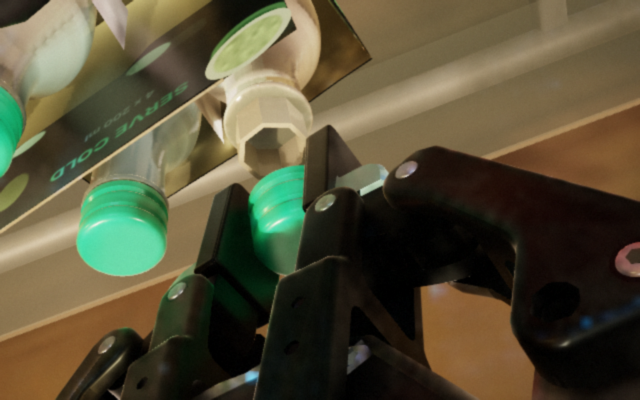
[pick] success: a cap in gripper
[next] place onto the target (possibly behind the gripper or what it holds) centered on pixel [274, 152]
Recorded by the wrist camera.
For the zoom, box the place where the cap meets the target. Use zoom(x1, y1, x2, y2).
zoom(170, 70, 390, 290)
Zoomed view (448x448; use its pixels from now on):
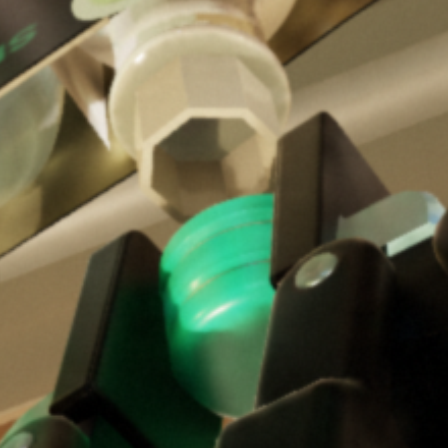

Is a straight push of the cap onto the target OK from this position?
No. Tilt the cap's rear end 5° closer to the camera, pivoting on its leading end. Move the cap 3 mm left and 7 mm closer to the camera. Then slide it straight on.

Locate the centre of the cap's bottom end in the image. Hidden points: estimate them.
[255, 265]

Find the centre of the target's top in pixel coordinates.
[212, 167]

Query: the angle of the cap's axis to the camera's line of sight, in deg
46°

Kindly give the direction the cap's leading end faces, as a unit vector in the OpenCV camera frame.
[-0.17, -0.70, 0.69]

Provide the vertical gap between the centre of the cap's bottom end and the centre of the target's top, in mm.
14 mm

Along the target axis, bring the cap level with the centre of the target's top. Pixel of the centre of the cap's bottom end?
[242, 200]
